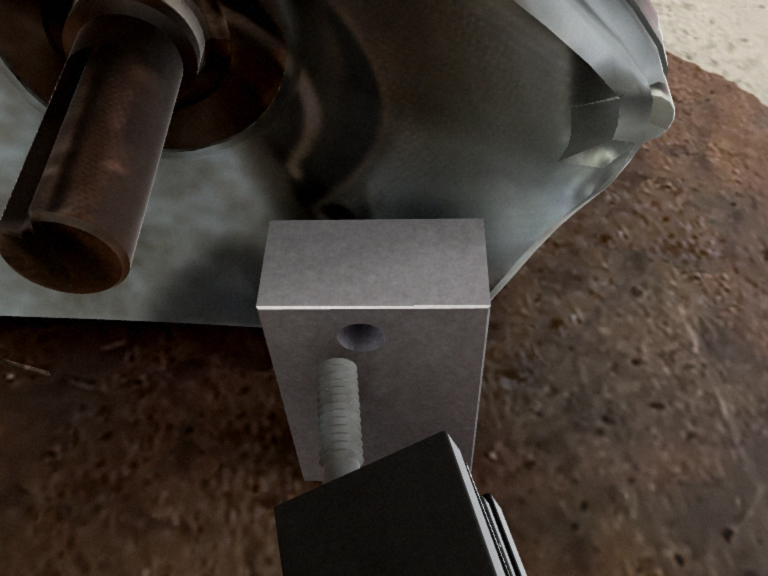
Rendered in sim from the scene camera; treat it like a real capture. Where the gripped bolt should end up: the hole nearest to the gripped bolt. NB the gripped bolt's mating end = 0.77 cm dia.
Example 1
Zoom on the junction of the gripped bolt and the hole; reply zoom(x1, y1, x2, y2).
zoom(220, 300, 470, 550)
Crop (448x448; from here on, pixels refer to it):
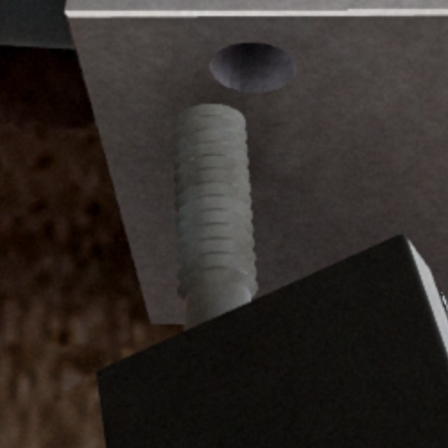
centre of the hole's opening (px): (253,68)
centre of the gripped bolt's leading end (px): (209,125)
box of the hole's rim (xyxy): [209, 42, 296, 92]
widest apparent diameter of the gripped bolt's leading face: 74 px
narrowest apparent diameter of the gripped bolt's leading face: 43 px
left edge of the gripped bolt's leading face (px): (171,126)
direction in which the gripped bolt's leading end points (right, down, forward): [-0.08, -0.75, 0.66]
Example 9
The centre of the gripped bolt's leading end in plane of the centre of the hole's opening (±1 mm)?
no
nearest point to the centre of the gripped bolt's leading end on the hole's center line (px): (250,129)
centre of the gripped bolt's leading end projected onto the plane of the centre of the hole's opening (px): (213,64)
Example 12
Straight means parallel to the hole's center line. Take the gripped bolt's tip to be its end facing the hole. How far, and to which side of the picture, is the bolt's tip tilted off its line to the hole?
6° to the left
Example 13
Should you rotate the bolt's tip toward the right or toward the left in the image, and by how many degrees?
Toward the right, 6°
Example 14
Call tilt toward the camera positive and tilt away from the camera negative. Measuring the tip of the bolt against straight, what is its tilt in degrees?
-3°
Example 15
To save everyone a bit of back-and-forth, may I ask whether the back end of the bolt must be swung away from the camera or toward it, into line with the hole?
Away
